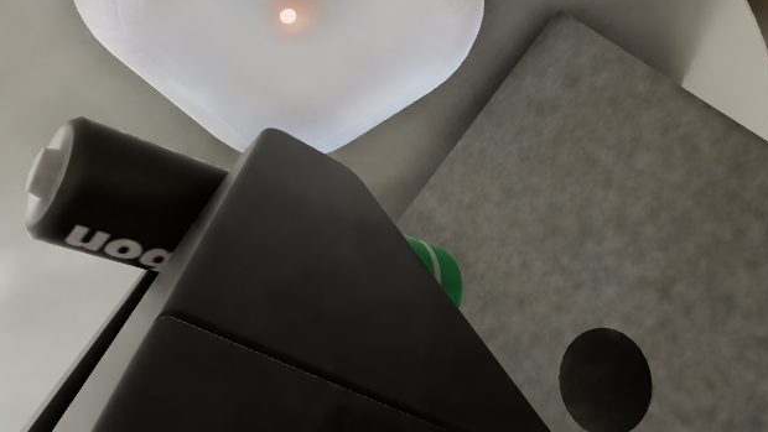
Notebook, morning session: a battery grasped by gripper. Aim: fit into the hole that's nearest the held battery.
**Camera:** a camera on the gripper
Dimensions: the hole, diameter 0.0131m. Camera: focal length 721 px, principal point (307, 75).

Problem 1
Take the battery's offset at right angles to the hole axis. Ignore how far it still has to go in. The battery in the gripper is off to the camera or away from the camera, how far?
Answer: Away from the camera, 1 mm.

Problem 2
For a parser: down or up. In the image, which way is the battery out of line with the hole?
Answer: up
